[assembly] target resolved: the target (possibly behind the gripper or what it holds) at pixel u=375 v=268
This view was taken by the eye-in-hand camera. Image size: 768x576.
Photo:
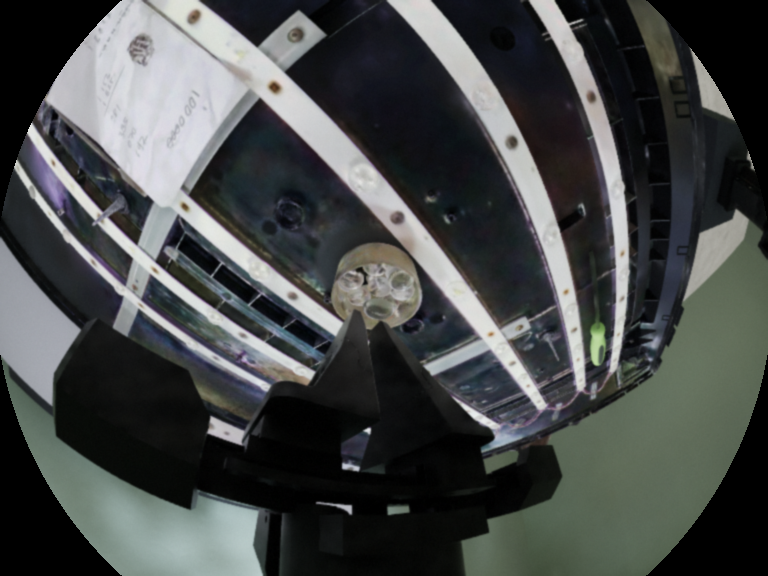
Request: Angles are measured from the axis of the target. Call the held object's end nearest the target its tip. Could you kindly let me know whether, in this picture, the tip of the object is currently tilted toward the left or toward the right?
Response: The tip is tilted toward the right.
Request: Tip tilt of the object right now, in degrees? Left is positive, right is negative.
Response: -7.6°
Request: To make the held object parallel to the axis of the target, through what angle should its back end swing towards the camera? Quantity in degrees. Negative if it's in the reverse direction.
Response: +12.1
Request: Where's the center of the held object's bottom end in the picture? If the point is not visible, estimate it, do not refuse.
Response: (378,307)
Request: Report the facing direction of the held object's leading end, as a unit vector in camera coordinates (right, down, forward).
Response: [0.10, -0.79, 0.60]
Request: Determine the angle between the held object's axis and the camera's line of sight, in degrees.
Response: 57.4
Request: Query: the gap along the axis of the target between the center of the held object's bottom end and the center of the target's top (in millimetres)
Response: 32.0
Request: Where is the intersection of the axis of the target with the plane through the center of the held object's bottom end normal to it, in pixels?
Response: (376,307)
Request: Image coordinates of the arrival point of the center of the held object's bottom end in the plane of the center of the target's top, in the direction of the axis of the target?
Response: (377,268)
